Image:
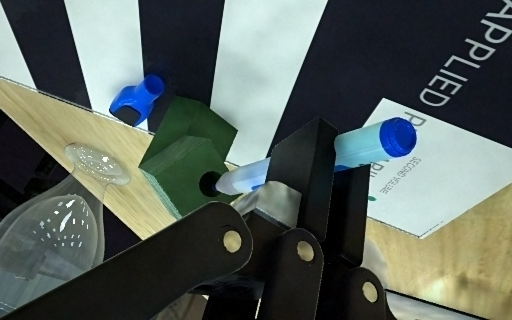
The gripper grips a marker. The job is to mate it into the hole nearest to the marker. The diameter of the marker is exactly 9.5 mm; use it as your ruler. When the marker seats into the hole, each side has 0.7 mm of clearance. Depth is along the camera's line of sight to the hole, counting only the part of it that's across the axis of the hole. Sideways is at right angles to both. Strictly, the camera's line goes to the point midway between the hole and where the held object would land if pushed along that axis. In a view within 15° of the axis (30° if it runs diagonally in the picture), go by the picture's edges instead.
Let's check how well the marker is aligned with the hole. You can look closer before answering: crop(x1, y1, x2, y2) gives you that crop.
crop(150, 130, 260, 240)
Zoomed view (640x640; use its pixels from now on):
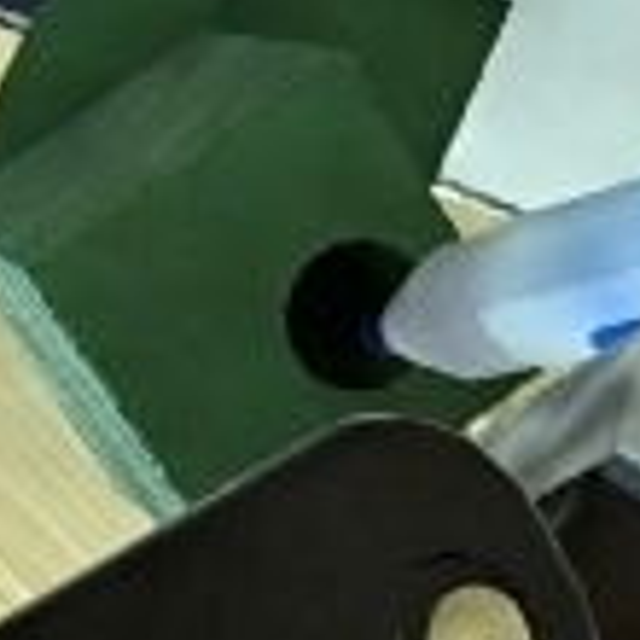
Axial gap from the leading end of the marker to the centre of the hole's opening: 11.2 mm
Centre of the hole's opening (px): (360, 315)
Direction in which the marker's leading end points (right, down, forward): [-0.53, 0.17, 0.83]

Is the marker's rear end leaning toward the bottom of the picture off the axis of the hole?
No
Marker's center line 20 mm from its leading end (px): (522, 294)
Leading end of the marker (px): (371, 335)

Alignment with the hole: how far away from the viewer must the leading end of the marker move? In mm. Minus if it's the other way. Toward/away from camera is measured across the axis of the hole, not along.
2.4

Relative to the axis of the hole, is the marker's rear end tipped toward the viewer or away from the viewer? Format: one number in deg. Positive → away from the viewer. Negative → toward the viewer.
5

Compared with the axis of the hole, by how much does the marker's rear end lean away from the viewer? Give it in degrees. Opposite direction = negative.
5
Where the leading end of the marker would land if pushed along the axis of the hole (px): (325, 315)
